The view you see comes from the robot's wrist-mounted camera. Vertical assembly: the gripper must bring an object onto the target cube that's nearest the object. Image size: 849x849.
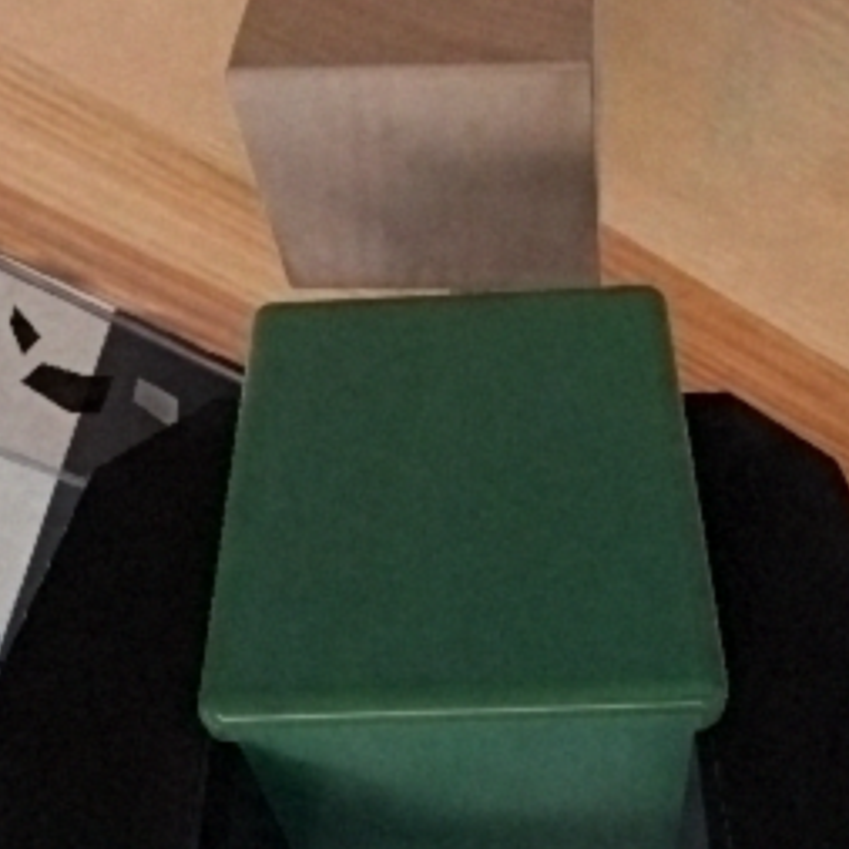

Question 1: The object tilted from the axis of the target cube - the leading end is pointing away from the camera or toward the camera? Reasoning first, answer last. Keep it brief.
If it were straight, the object would be seen about 58° from end-on
It's seen about 57° from end-on
Its tail end leans 58 - 57 = 1° toward the camera, so its leading end points away from the camera
Answer: Away

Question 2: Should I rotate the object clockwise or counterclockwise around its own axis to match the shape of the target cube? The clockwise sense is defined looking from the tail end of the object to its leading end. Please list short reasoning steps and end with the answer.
Across its leading end, its midline runs from [284, 412] to [657, 395]
Matched to the target cube, that would run from [285, 415] to [657, 392]
So it's rolled about 2° clockwise
Answer: Counterclockwise

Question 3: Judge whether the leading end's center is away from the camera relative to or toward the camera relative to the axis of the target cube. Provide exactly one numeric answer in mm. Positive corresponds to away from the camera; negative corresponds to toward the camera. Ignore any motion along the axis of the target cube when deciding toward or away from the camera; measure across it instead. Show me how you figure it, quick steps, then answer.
Leading end at [470, 403], target cube at [425, 194]
Gap along the axis ≈ 19.0 mm
Pushed straight on, it lands at [487, 215]
Its miss has a component of 13.2 px away from the camera
Scale that way ≈ 7.46 px/mm
Offset = 13.2 / 7.46 = 1.8 mm
Answer: 1.8

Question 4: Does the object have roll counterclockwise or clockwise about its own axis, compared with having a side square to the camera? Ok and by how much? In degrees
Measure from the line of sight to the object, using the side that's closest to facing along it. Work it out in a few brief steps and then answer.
Across its leading end, its midline runs from [284, 412] to [657, 395]
Square to the camera, that would run from [283, 406] to [657, 401]
So it's rolled about 3° counterclockwise
Answer: 3° counterclockwise

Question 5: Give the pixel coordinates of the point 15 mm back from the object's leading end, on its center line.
[472, 593]

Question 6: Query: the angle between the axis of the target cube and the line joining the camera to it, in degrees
49

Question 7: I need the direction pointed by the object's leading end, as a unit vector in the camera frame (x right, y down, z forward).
[-0.01, -0.68, 0.73]
